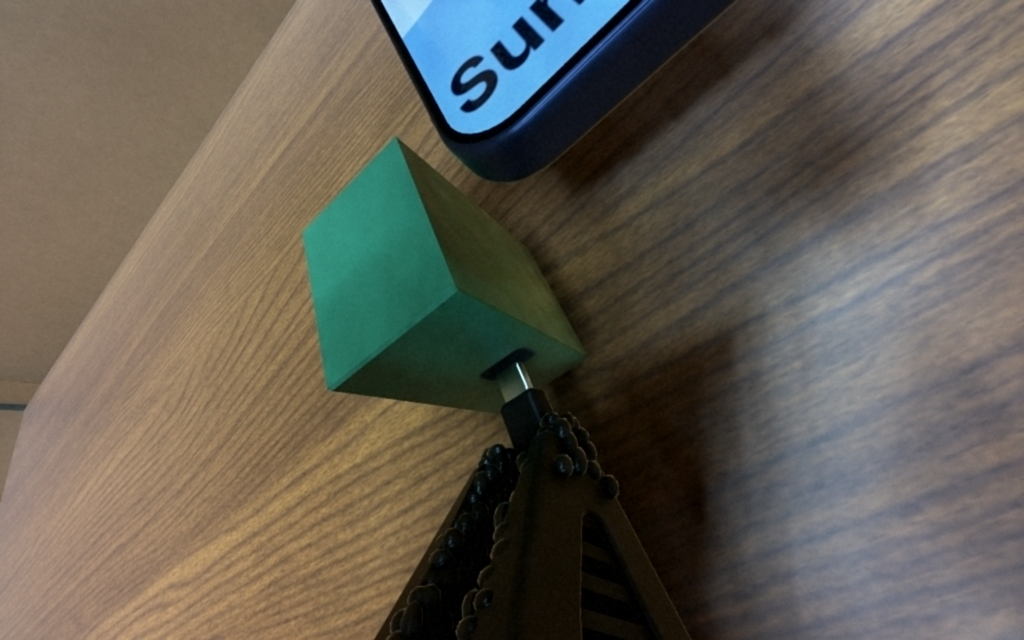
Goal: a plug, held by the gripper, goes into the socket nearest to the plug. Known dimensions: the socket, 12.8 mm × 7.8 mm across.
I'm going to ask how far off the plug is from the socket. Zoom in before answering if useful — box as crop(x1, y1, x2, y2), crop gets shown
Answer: crop(450, 290, 600, 440)
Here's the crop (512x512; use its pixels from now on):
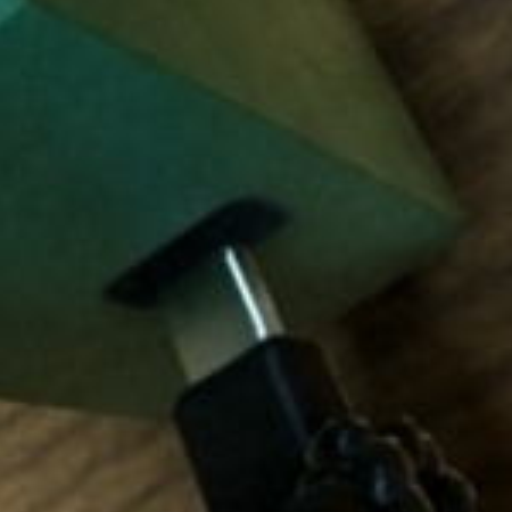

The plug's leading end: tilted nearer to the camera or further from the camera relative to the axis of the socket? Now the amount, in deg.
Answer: nearer, 5.1 degrees
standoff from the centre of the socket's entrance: 1 mm
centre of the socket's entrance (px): (196, 255)

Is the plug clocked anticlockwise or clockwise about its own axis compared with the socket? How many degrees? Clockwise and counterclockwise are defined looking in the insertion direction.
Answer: anticlockwise, 10.5 degrees

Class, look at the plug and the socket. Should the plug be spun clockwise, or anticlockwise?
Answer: clockwise
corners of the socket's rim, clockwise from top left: (96, 293), (239, 194), (294, 218), (158, 309)
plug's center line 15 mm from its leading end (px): (281, 467)

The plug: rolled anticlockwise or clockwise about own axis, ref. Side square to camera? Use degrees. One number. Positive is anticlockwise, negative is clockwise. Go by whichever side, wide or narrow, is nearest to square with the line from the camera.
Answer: 35.6
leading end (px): (198, 264)
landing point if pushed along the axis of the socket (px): (195, 257)
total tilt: 5.2 degrees
